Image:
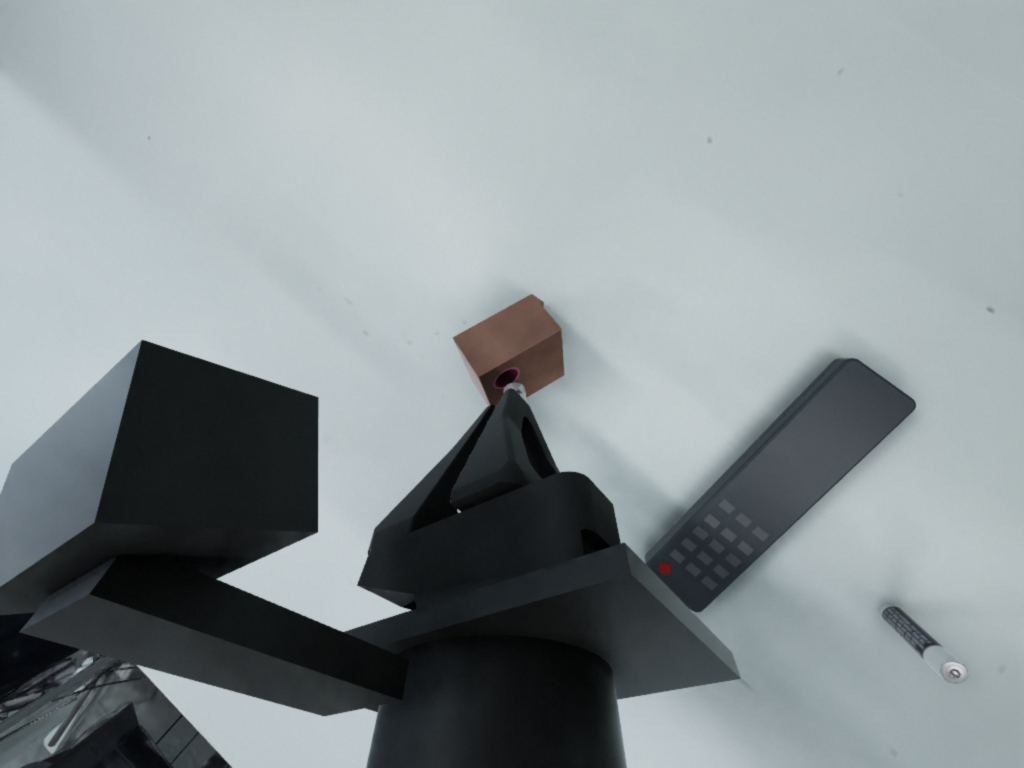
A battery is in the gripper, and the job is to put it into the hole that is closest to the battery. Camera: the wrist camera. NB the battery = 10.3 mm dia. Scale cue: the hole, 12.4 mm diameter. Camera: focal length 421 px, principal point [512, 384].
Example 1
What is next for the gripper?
Swing the battery's back end 21° right and 17° to the far side, pivoting on its leading end. Then push it straight in.
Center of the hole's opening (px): [506, 378]
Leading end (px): [514, 388]

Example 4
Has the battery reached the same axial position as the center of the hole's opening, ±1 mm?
No
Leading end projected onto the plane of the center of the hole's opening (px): [506, 378]
